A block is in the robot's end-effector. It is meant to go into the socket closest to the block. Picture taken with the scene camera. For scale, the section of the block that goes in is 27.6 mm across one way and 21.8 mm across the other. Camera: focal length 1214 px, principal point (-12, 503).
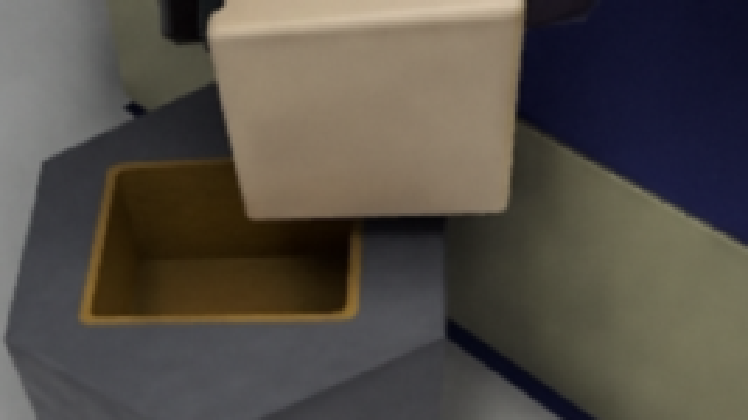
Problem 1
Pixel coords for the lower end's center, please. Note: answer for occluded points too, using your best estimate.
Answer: (377, 139)

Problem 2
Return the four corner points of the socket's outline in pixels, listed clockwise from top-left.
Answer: (116, 169), (356, 156), (347, 313), (89, 317)

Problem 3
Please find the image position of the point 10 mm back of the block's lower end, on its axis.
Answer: (377, 76)

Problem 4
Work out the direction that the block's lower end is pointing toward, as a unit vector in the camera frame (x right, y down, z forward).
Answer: [0.28, 0.40, 0.87]

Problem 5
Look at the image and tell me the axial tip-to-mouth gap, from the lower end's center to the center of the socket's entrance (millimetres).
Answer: 5.9 mm

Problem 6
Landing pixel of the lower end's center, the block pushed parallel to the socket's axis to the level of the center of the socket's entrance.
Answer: (377, 177)

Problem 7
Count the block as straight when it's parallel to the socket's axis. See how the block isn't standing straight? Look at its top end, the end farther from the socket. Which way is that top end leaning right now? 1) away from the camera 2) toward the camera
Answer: 2

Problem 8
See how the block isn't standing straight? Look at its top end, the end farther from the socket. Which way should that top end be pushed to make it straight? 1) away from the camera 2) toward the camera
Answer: 1

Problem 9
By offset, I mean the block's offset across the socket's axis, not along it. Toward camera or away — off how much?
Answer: 6.0 mm away from the camera.

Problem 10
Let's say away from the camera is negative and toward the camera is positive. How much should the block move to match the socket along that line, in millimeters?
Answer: +6.0 mm

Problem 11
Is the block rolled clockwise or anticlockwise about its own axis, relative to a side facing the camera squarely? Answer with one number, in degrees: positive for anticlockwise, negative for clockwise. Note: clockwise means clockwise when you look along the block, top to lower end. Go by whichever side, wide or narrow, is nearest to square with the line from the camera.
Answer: -3

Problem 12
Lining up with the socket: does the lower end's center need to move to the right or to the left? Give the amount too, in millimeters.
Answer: Left, 17.6 mm
